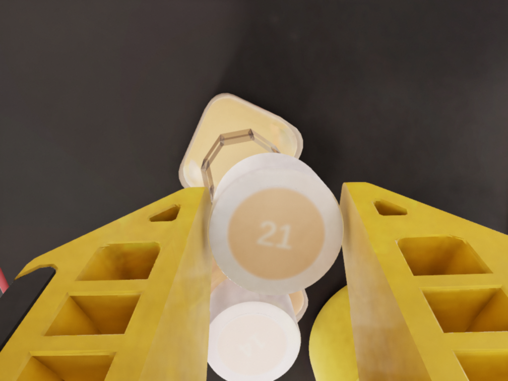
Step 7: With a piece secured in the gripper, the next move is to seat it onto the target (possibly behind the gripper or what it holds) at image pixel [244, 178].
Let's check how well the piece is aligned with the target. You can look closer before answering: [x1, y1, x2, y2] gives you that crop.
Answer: [120, 90, 360, 330]
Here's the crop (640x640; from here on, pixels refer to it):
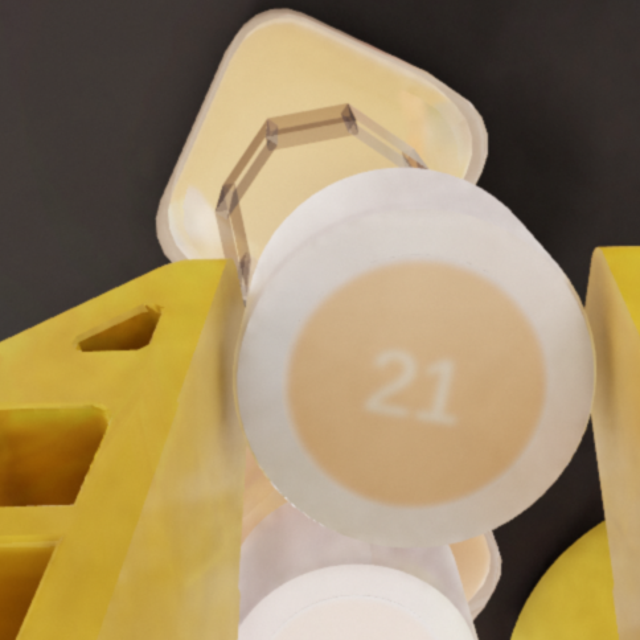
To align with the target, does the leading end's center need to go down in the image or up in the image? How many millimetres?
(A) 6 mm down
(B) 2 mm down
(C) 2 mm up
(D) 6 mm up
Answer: D
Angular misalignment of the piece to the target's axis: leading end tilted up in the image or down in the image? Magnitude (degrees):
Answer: Down, 1°
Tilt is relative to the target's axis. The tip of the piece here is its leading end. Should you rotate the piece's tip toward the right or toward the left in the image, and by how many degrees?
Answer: Toward the left, 2°
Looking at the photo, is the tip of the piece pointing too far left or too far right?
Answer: It's pointing too far right.
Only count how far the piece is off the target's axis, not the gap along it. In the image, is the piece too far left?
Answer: No
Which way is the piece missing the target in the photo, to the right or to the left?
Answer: It's missing it to the right.
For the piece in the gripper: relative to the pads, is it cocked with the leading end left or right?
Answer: Left
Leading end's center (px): (400, 318)
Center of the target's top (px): (331, 235)
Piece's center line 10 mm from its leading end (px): (408, 351)
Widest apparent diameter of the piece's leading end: 306 px
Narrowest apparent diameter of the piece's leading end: 292 px
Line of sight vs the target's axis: 13°
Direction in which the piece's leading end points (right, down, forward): [-0.03, -0.23, 0.97]
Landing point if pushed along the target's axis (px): (391, 292)
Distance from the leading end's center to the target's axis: 8 mm
